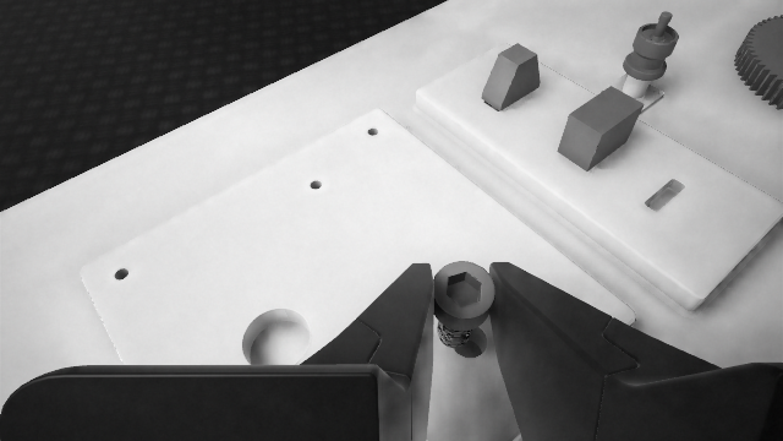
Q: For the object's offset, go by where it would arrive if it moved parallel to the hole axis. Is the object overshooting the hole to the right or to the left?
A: left
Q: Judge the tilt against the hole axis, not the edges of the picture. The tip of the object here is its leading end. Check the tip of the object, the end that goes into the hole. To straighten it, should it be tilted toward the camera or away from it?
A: Toward the camera
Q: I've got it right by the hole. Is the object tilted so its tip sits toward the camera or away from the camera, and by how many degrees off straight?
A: Tip away from the camera, 7°
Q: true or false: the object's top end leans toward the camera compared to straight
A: true
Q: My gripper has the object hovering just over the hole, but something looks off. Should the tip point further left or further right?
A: Further right.
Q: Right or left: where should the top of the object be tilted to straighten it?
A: left
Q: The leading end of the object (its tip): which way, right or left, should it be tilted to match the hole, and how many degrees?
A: Right, 2°
